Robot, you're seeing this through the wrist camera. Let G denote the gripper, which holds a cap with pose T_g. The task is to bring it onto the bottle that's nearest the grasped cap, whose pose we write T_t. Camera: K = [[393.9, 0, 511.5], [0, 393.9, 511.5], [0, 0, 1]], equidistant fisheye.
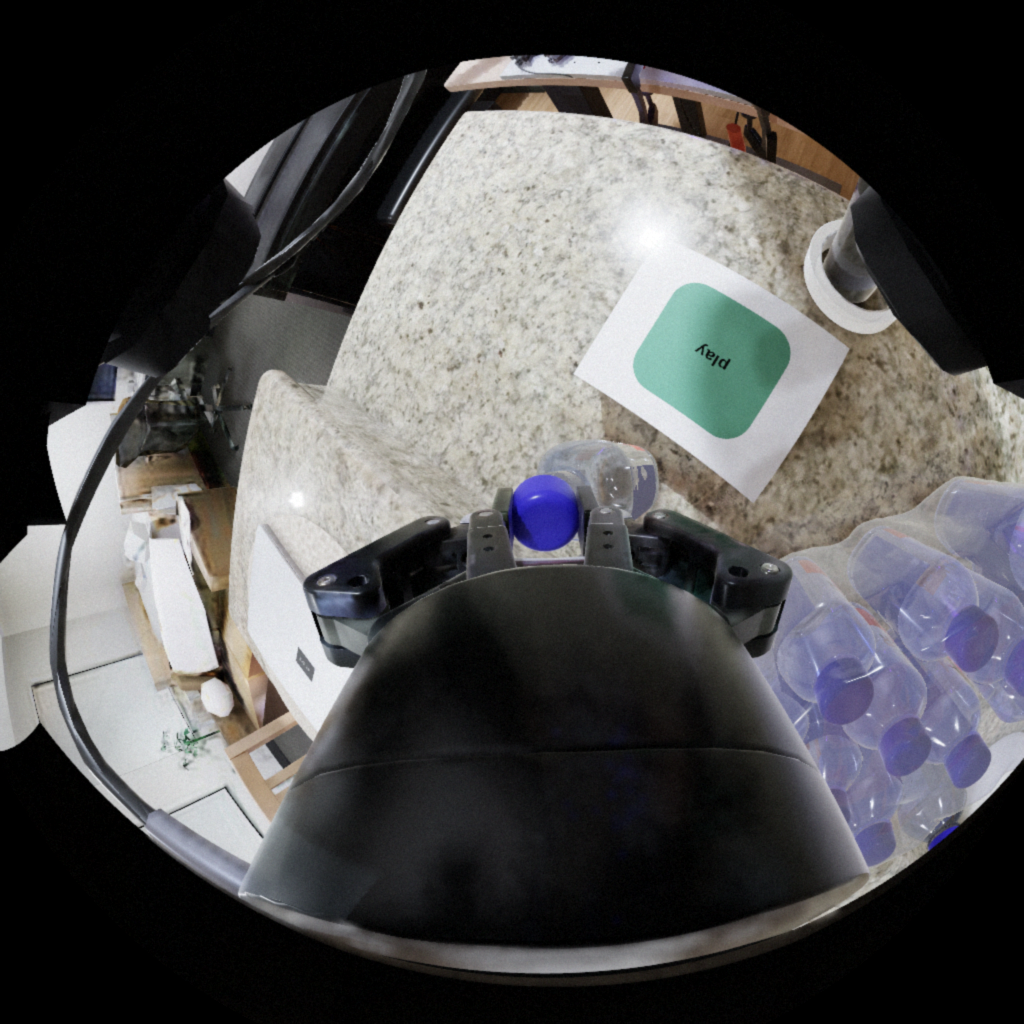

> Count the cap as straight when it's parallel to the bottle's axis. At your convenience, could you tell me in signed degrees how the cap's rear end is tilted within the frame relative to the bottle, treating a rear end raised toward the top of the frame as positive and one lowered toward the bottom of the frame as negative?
-28°
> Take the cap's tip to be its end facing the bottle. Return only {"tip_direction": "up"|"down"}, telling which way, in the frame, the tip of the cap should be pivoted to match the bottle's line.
{"tip_direction": "down"}
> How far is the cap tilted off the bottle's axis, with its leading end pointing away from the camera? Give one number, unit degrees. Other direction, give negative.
19
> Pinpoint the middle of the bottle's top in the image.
(553, 497)
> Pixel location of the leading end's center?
(544, 504)
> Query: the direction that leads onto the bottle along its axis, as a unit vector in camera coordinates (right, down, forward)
[0.48, -0.13, 0.87]
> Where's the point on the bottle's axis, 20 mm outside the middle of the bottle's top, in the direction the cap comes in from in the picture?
(535, 501)
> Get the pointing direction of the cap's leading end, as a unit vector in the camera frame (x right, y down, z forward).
[0.05, -0.49, 0.87]
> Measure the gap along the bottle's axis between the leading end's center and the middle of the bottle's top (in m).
0.011 m
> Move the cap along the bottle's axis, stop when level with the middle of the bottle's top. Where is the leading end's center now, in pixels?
(553, 501)
